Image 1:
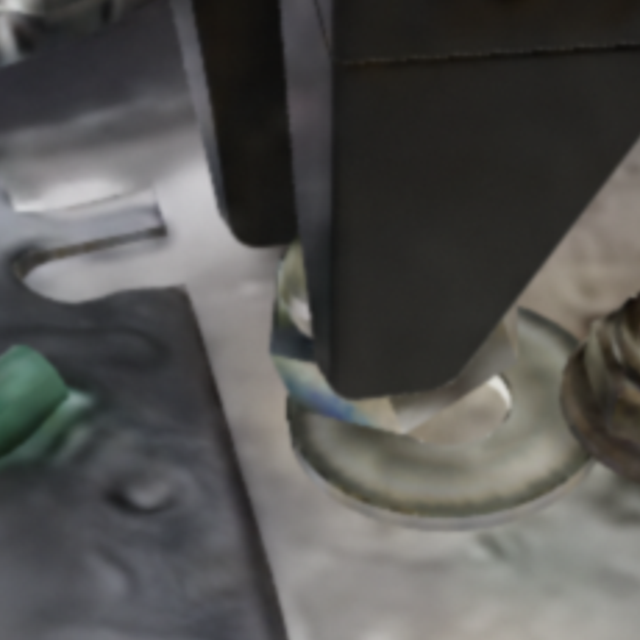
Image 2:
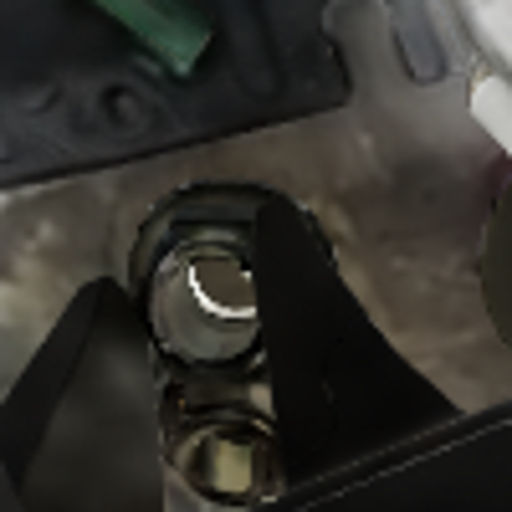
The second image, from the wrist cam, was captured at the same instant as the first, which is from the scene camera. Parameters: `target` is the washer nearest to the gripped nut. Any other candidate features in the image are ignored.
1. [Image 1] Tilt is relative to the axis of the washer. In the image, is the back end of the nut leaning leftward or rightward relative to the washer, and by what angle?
Leftward, 16°

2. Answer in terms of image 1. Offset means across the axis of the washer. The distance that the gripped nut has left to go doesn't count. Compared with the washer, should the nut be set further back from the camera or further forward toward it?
Further forward

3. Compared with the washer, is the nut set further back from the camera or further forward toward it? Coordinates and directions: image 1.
Further back

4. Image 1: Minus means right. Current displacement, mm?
3.4 mm

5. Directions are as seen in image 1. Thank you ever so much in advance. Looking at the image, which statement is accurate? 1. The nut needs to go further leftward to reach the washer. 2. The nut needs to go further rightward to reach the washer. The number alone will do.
2

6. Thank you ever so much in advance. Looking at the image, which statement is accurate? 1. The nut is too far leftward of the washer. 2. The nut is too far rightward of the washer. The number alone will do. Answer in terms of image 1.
1
